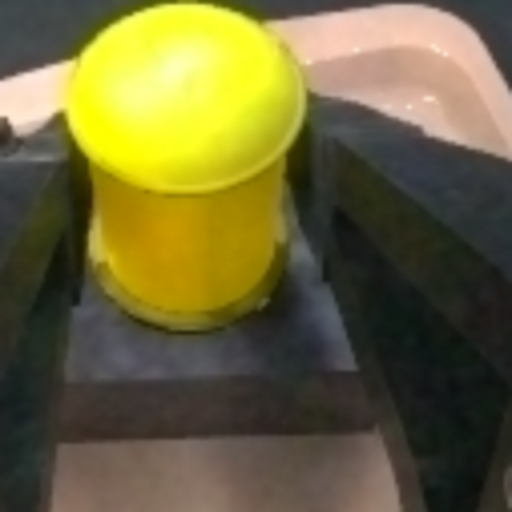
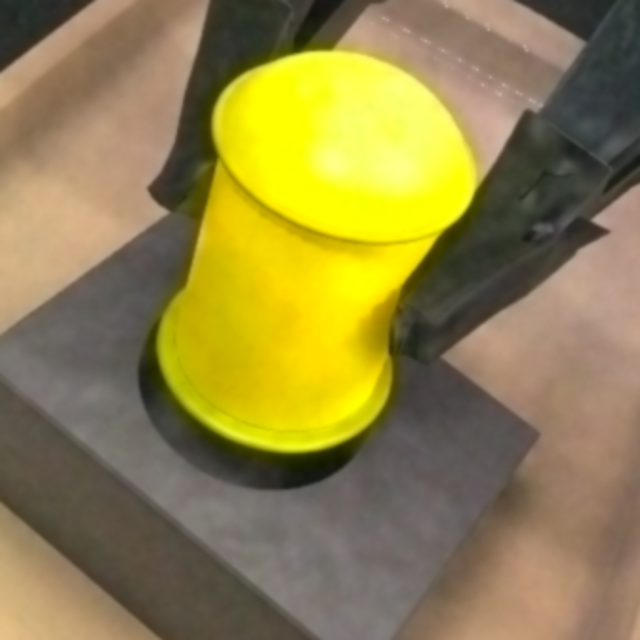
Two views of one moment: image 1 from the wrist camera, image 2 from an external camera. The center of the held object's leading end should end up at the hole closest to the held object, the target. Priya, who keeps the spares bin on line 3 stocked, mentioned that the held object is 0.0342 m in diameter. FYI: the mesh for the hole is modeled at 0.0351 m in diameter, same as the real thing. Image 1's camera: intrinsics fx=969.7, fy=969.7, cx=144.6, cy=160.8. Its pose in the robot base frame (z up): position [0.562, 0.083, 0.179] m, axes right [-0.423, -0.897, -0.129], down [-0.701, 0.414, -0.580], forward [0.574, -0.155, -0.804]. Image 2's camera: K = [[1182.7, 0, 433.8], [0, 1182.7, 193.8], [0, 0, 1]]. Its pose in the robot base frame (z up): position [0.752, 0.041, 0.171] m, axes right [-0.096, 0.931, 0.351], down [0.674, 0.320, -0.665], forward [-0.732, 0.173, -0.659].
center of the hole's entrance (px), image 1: [190, 243]
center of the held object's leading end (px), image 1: [189, 240]
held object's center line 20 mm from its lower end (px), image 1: [187, 176]
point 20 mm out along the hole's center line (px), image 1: [179, 180]
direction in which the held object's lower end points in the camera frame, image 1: [0.05, 0.57, 0.82]
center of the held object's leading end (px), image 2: [276, 355]
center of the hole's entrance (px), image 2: [260, 381]
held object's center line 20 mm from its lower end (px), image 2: [308, 260]
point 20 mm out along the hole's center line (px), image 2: [298, 297]
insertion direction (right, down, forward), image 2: [-0.35, 0.67, 0.66]
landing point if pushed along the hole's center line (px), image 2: [268, 373]
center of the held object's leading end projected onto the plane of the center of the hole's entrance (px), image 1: [191, 253]
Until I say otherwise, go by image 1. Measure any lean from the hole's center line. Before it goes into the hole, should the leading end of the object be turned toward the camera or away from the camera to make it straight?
toward
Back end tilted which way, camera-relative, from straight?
Toward the camera.
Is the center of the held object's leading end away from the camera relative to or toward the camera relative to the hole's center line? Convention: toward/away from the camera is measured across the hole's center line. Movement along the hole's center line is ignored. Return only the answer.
toward
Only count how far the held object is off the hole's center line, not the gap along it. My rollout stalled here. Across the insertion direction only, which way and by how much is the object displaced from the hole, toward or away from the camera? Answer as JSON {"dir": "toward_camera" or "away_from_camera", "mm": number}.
{"dir": "toward_camera", "mm": 2}
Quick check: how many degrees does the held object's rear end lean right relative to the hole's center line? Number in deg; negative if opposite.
4
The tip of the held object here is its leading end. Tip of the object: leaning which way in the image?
Left
